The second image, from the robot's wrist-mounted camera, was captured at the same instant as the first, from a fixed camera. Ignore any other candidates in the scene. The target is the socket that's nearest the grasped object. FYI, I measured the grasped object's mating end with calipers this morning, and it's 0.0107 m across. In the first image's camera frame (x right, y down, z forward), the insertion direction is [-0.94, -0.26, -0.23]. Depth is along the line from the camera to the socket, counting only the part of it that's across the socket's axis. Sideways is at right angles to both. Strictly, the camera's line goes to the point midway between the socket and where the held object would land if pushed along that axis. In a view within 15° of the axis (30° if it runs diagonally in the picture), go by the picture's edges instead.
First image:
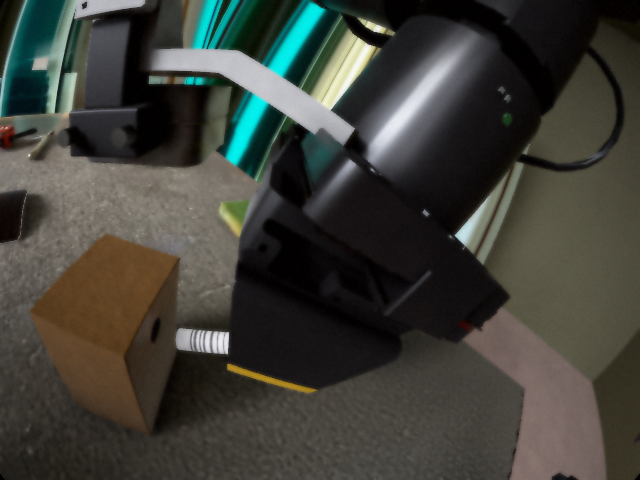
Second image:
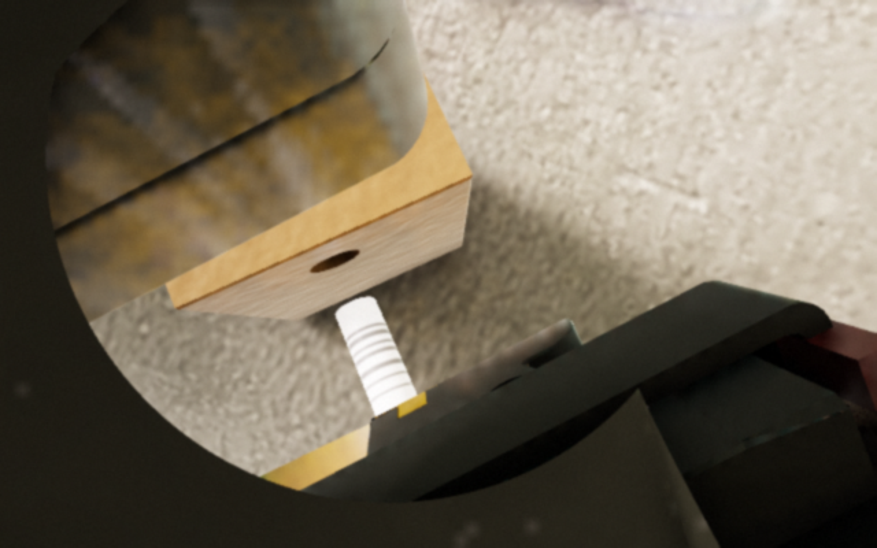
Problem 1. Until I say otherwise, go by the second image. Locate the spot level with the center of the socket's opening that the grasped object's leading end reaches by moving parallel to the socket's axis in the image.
[335, 262]

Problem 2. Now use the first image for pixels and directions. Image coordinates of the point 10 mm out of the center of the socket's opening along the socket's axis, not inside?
[173, 336]

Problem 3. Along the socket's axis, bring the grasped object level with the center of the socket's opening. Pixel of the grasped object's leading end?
[155, 331]

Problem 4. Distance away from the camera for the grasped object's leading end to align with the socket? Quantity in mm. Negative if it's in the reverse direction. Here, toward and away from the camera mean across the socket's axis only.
-0.6

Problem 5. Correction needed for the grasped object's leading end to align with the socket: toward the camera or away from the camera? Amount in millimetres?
toward, 0.6 mm

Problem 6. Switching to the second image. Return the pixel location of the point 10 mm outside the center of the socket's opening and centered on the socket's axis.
[350, 296]

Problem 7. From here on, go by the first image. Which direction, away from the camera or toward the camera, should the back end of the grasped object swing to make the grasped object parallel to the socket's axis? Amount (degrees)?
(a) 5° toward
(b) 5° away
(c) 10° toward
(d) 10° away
d

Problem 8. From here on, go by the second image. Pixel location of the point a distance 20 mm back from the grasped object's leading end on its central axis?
[385, 379]

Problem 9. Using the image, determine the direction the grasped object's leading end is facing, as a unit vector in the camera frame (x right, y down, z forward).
[-0.42, -0.84, 0.35]

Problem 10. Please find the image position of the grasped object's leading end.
[355, 307]

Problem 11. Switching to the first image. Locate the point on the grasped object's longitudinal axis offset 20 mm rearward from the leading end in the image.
[217, 342]

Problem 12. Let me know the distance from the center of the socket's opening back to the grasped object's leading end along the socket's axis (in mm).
13.0 mm

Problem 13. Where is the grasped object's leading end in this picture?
[179, 338]

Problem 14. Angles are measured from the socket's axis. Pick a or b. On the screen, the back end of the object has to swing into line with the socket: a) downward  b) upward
a

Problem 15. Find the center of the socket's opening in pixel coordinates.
[155, 330]

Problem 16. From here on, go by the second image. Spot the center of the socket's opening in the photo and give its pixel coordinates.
[335, 261]

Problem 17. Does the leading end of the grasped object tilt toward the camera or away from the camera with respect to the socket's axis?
away

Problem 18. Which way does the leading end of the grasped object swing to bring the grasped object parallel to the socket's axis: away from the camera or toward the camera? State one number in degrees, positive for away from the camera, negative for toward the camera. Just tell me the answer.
-14
